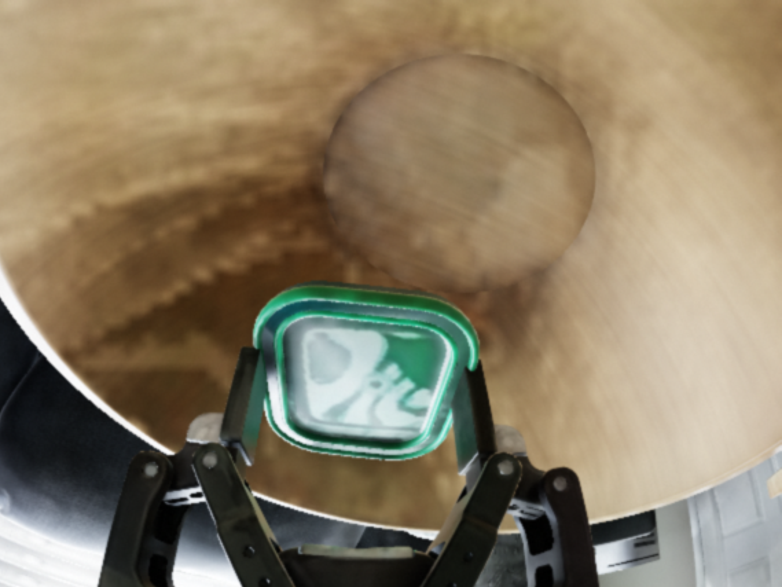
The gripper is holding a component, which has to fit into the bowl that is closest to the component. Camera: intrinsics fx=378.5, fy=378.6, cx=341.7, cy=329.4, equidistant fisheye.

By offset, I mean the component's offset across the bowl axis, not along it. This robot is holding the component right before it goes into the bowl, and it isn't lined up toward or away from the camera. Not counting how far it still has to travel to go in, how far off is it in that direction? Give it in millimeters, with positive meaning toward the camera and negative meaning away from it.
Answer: -24 mm
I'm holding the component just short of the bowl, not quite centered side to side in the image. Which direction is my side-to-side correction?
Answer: Rightward.
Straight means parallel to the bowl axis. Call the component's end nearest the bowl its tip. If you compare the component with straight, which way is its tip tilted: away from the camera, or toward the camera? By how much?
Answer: Away from the camera, 11 degrees
